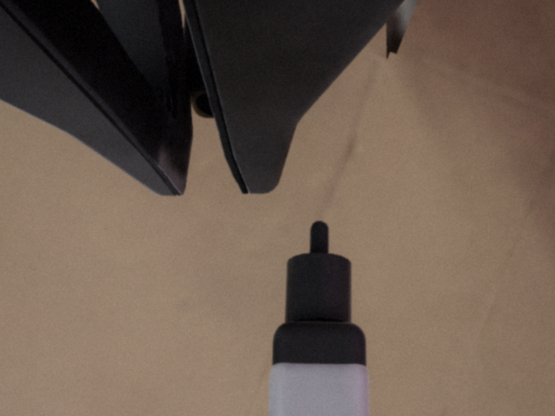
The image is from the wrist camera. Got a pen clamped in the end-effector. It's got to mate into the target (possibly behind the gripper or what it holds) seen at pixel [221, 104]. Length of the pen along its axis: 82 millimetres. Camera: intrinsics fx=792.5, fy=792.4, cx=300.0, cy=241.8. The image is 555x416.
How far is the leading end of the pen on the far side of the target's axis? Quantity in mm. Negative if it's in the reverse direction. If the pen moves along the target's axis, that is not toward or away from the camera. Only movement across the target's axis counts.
-14
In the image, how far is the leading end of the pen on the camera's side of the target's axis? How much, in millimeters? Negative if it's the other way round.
14
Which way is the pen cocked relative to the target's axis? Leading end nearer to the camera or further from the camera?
further
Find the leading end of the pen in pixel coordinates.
(319,221)
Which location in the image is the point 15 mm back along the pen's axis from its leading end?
(319,318)
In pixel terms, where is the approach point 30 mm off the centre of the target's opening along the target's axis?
(212,276)
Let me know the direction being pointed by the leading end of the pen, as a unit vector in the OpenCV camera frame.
[0.02, -0.93, 0.37]
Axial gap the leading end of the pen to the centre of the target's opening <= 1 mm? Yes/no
no
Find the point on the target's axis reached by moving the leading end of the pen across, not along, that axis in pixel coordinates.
(214,237)
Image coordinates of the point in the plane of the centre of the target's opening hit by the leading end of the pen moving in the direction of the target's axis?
(323,74)
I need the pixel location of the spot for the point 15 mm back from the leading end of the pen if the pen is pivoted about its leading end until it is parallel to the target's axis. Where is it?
(317,321)
